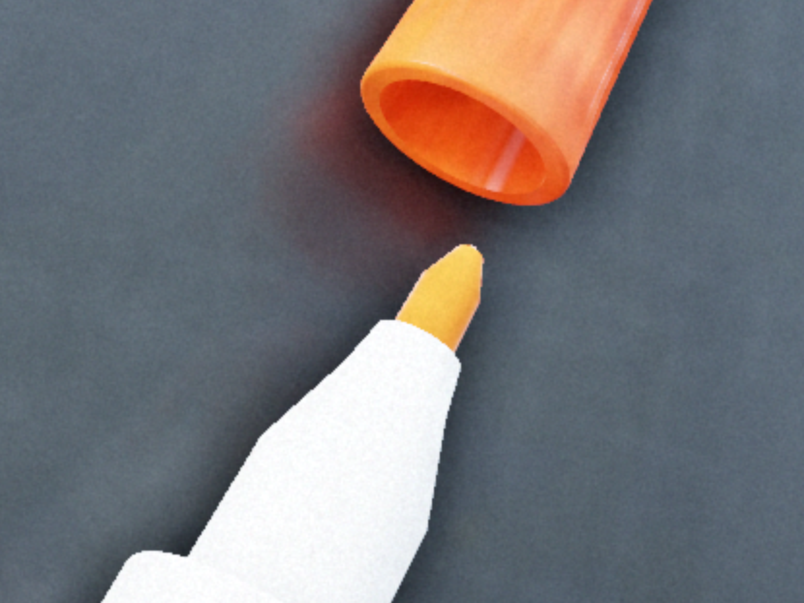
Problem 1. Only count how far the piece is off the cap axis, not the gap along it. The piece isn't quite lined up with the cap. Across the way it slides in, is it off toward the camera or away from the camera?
toward
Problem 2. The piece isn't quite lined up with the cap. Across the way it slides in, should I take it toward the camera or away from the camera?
away
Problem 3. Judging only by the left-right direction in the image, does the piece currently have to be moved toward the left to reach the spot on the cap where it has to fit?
Yes
